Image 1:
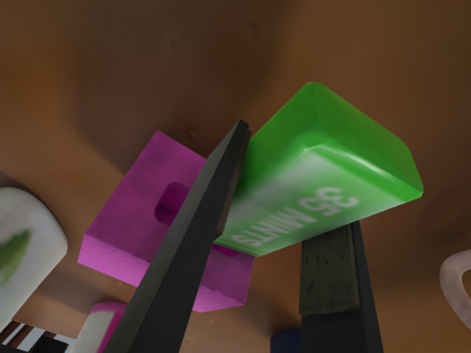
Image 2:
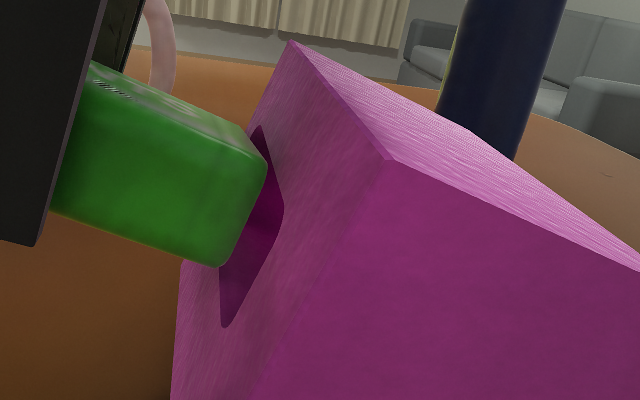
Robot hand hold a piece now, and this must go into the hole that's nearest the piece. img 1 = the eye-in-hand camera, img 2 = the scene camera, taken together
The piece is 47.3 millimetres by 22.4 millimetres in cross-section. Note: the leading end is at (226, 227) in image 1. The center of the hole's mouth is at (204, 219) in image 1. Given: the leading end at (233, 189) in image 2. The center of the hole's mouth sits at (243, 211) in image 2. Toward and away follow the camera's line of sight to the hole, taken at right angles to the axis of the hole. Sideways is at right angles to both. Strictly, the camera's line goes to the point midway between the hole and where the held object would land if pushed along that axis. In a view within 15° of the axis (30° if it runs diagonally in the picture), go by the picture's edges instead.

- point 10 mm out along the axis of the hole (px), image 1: (212, 212)
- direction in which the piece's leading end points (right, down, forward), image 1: [-0.52, 0.45, 0.73]
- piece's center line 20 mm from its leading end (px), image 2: (142, 152)
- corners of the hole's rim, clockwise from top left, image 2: (259, 118), (288, 217), (221, 342), (216, 207)
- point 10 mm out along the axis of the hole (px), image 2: (194, 192)
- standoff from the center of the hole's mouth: 0.7 mm
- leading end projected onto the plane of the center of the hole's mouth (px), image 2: (236, 190)
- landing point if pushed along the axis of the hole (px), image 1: (226, 227)
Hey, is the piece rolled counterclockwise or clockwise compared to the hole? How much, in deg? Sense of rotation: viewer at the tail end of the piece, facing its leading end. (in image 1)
9.6° counterclockwise
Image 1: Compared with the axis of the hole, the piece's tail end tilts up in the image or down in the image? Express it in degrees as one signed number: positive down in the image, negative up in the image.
0.9
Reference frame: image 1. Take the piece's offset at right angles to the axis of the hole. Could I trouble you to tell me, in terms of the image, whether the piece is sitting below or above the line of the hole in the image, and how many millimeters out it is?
Below, 10.2 mm
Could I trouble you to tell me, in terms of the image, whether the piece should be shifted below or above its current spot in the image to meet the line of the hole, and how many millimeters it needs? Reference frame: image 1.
Above, 10.2 mm
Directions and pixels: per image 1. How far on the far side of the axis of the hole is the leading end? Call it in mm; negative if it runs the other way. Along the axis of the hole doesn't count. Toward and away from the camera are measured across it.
8.1
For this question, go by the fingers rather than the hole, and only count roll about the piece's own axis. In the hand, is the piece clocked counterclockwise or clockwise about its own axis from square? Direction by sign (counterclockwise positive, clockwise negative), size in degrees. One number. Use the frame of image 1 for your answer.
9.9
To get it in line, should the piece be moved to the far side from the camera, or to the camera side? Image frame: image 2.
To the camera side, 12.6 mm.
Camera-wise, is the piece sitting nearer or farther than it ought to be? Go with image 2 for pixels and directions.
farther
